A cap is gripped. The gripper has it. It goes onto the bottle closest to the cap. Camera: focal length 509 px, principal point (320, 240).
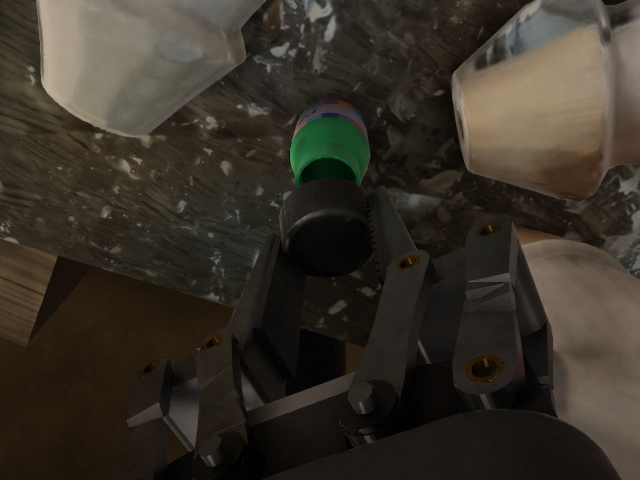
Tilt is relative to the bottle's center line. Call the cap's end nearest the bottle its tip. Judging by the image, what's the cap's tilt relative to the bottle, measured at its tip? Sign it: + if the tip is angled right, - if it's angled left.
-9°
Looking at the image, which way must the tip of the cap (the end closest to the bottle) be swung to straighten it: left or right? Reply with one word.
right
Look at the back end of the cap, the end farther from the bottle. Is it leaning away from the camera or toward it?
Away
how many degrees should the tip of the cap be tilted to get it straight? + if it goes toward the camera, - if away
-16°
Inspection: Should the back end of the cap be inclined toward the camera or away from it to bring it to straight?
The back end should be inclined 16° toward the camera.
